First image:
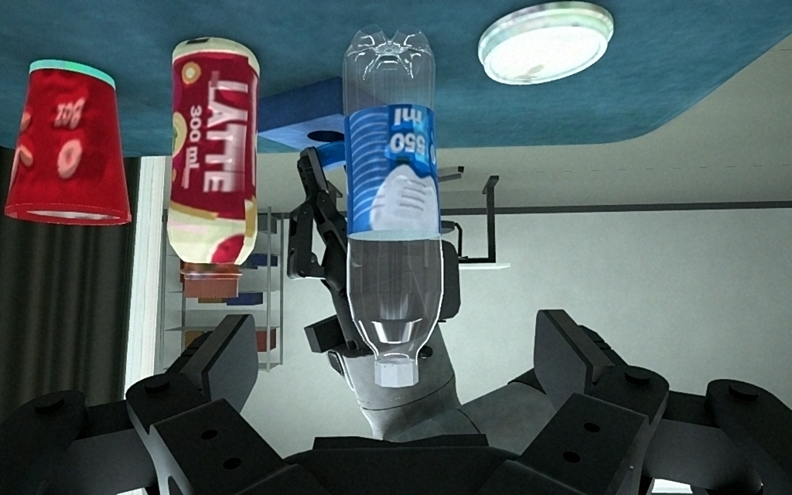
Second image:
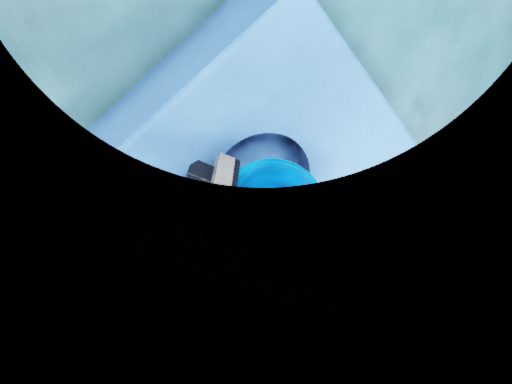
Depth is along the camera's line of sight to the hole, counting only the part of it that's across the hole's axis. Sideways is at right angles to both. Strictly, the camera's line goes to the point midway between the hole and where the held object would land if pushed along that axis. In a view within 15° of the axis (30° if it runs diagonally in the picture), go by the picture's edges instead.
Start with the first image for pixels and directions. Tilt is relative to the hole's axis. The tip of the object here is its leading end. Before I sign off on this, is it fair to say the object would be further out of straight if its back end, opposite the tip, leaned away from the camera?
Yes
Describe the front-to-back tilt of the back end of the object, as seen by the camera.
Leaning away from the camera
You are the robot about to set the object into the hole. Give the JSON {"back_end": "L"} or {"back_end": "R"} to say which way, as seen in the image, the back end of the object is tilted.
{"back_end": "R"}
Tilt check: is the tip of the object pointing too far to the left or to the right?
left
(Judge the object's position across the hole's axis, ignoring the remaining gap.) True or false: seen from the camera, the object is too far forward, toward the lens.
True
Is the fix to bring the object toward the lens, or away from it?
Away from the lens, 2.9 mm.
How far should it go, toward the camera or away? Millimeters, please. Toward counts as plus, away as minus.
-2.9 mm
